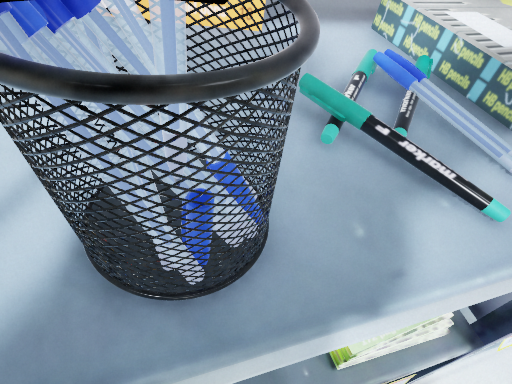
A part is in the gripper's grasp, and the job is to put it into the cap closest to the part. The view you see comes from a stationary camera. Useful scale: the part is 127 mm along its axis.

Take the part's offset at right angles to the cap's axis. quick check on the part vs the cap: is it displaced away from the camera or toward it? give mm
away from the camera, 3.3 mm

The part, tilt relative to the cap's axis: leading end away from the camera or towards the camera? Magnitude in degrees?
0 degrees

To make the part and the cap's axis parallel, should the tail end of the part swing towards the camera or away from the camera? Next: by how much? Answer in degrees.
0 degrees

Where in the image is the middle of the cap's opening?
[200, 197]

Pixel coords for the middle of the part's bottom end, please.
[178, 188]

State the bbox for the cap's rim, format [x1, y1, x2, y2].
[189, 189, 211, 206]

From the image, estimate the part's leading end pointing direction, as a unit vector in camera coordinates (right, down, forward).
[-0.13, 0.68, 0.72]

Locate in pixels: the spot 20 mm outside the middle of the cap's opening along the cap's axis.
[201, 151]

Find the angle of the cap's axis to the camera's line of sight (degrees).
42

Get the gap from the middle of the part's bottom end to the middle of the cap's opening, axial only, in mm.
1.2

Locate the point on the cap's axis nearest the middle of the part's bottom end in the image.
[200, 195]

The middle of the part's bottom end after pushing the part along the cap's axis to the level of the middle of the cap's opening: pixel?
[178, 190]
